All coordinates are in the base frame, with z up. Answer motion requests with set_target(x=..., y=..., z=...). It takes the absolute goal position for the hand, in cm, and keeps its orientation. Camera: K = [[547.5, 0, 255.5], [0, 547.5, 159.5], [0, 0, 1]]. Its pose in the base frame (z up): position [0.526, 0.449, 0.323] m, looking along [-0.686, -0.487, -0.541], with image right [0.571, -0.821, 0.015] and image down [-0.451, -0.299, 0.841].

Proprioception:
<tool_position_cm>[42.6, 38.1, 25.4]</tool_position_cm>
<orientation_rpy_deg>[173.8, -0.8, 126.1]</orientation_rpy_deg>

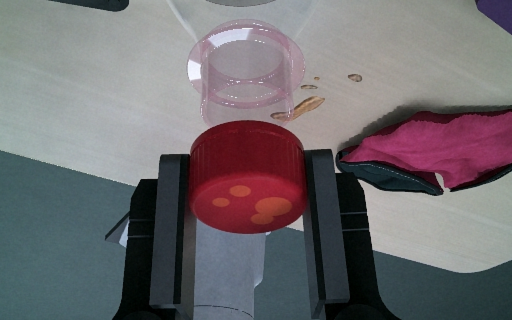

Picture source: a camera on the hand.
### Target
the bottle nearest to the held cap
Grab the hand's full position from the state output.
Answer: [42.6, 38.1, 25.4]
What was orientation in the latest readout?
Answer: [173.8, -0.8, 126.1]
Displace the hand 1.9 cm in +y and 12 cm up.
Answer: set_target(x=42.6, y=40.0, z=37.4)
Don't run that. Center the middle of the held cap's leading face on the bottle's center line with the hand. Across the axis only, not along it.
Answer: set_target(x=42.9, y=38.3, z=25.4)
